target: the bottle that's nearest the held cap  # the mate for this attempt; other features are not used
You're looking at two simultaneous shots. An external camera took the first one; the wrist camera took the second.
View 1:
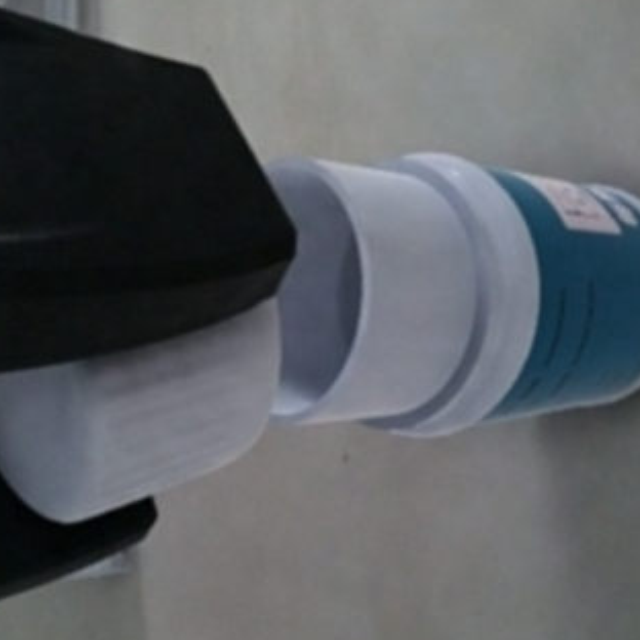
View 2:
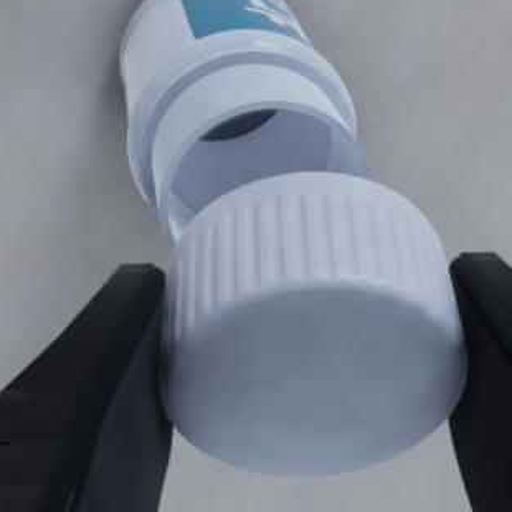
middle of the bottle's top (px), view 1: (277, 290)
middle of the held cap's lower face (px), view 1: (161, 292)
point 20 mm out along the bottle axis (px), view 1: (117, 280)
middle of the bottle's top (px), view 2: (268, 202)
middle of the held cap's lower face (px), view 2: (306, 278)
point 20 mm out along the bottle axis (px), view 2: (295, 272)
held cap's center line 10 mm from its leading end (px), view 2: (311, 337)
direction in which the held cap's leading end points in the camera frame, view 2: [-0.09, -0.60, 0.80]
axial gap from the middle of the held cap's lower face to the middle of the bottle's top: 16.8 mm
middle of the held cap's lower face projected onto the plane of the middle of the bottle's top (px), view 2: (283, 219)
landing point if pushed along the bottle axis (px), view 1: (296, 299)
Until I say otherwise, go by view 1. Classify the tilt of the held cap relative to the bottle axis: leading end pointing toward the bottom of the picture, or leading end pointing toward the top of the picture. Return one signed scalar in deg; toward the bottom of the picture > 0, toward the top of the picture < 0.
-16
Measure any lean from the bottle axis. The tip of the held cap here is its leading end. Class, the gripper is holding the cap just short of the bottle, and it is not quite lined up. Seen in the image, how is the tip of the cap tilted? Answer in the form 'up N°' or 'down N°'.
up 16°
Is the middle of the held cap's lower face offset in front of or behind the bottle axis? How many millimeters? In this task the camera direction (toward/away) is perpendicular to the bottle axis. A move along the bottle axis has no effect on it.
3.6 mm in front
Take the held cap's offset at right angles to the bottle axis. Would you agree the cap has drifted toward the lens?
Yes
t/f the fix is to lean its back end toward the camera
false
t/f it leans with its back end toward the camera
true
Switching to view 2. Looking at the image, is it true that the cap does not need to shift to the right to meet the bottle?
Yes
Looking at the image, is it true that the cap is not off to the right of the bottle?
No
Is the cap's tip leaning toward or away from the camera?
It's leaning toward the camera.
